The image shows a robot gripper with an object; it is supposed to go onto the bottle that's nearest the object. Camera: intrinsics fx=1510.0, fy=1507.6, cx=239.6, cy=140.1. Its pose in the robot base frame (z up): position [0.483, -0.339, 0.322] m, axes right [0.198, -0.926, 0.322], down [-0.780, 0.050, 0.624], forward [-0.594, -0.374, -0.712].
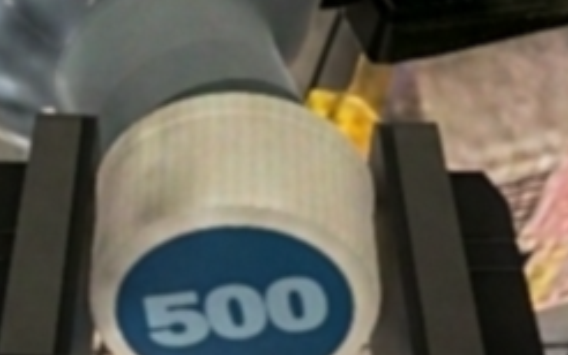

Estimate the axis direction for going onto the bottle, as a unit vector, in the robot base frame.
[0.00, 0.00, -1.00]
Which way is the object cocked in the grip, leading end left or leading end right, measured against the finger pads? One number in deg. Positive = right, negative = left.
0
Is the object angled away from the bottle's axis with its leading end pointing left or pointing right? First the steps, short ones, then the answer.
Leading end at (234, 200)
10 mm back along its center line: (234, 263)
If it were straight, that would be at (263, 261)
The difference has a component of 27.5 px left
At about 9.34 px/mm, that's 27.5 / 9.34 = 2.9 mm
Its tail end leans asin(2.9 / 10) = 17° that way, so its leading end points right
Answer: right
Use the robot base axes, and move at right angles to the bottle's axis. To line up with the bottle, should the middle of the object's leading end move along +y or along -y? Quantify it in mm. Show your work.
Move right ≈ -0.2 mm, along [0.51, -0.86, 0.00]
Move farther from the camera ≈ -0.1 mm, along [-0.86, -0.51, 0.00]
y: -0.2 × -0.86 + -0.1 × -0.51 = 0.2 mm
Answer: +y, 0.2 mm
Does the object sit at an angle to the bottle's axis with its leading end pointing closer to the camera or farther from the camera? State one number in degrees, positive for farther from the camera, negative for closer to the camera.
7
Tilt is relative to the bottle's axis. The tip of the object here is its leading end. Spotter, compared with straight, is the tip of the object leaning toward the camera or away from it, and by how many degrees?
Away from the camera, 7°
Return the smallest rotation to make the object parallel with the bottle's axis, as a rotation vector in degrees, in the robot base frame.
[18, 3, 0]
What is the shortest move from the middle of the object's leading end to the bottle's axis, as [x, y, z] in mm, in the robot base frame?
[-0.1, 0.2, 0.0]
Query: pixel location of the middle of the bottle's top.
(214, 165)
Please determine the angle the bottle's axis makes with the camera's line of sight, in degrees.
45 deg
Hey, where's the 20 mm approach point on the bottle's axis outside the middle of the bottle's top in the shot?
(273, 285)
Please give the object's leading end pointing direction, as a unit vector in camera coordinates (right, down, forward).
[-0.01, -0.65, 0.76]
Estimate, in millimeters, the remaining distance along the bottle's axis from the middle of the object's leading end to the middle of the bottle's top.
6.3 mm
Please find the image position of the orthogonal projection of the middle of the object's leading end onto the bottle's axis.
(232, 201)
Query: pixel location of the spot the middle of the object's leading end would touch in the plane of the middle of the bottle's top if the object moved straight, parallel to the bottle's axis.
(216, 165)
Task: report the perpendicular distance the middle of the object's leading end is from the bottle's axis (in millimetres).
0.3 mm
